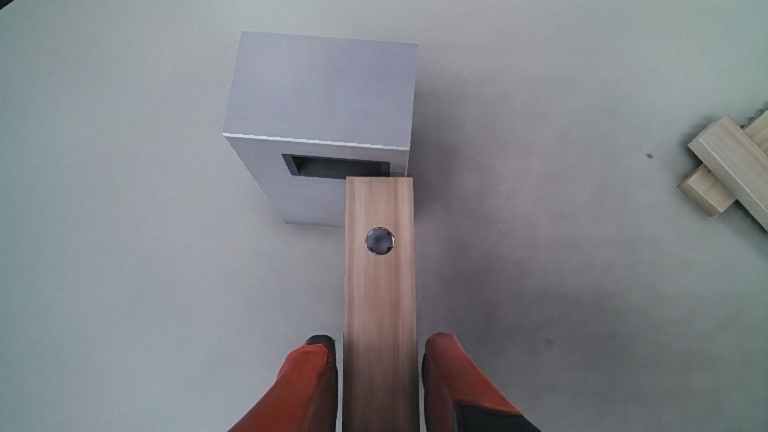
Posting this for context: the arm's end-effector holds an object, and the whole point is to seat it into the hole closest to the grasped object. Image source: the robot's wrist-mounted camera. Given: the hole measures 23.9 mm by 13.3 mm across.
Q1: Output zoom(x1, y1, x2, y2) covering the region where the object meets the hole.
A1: zoom(220, 132, 520, 432)
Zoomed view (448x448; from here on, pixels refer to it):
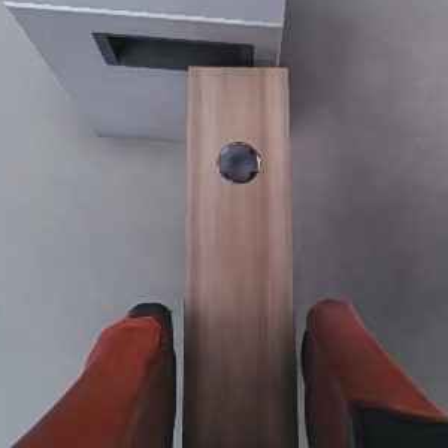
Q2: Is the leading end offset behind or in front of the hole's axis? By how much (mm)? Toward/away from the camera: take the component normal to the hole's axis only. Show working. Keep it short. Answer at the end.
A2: Leading end at (237, 73), hole at (176, 55)
Gap along the axis ≈ 2.9 mm
Pushed straight in, it lands at (238, 59)
Its miss has a component of 3.0 px toward the viewer
Scale that way ≈ 1.96 px/mm
Offset = 3.0 / 1.96 = 1.5 mm
Answer: In front, 1.5 mm
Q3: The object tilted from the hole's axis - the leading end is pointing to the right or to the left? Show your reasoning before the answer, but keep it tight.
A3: Leading end at (237, 73)
50 mm back along its center line: (239, 356)
If it were straight, that would be at (211, 355)
The difference has a component of 27.6 px to the right
At about 6.04 px/mm, that's 27.6 / 6.04 = 4.6 mm
Its rear end leans asin(4.6 / 50) = 5° that way, so its leading end points to the left
Answer: Left
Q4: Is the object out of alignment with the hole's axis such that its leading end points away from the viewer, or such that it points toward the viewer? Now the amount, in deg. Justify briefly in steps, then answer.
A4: If it were straight, the object would be seen about 70° from end-on
It's seen about 69° from end-on
Its rear end leans 70 - 69 = 1° toward the viewer, so its leading end points away from the viewer
Answer: Away, 1 degree
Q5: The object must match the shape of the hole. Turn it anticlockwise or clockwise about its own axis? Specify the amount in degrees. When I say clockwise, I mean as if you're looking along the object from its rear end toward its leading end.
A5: Anticlockwise, 3 degrees
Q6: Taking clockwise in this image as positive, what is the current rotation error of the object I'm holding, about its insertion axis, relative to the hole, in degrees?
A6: +3°
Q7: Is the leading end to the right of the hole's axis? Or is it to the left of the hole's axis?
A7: Right
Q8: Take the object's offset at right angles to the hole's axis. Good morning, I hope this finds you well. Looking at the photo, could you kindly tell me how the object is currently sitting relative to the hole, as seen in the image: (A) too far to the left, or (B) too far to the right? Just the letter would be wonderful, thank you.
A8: B
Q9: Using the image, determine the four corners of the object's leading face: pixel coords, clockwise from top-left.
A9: (188, 65), (288, 66), (284, 81), (188, 80)
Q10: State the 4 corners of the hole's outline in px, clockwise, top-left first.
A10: (106, 36), (239, 46), (240, 72), (118, 63)
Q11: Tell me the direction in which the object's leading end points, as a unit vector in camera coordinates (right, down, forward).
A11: [-0.01, -0.95, 0.30]
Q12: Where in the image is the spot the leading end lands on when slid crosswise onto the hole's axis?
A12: (174, 69)
